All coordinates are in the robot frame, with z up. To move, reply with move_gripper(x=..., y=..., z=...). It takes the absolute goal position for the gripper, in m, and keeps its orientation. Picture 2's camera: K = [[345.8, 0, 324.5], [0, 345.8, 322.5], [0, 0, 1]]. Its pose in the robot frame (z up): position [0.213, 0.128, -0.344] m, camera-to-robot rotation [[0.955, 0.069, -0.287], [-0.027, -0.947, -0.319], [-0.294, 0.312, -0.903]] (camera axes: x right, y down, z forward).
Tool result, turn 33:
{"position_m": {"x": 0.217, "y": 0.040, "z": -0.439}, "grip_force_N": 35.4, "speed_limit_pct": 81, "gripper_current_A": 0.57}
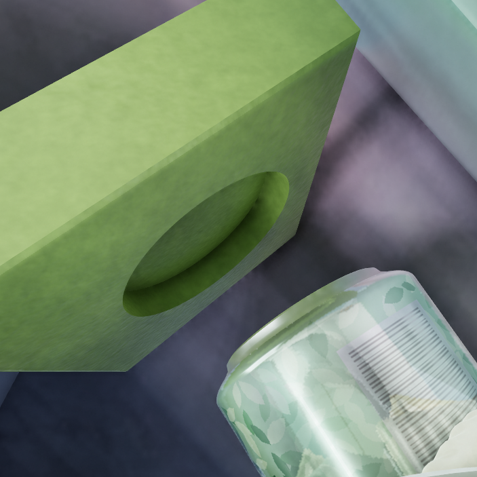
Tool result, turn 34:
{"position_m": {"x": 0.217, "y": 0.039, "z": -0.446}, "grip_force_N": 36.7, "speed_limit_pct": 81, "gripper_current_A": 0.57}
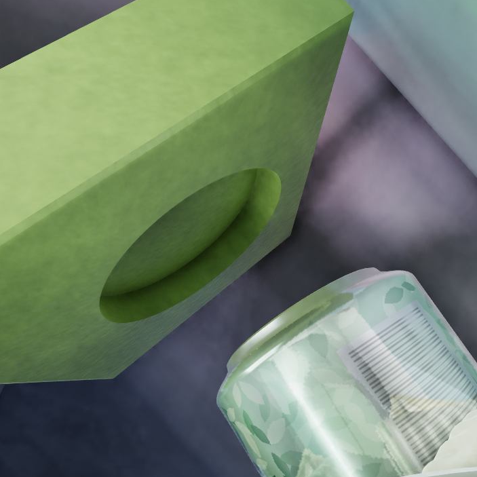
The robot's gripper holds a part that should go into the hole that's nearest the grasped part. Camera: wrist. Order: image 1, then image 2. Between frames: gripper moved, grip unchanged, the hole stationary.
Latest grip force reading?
36.7 N
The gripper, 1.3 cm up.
move_gripper(x=0.217, y=0.039, z=-0.433)
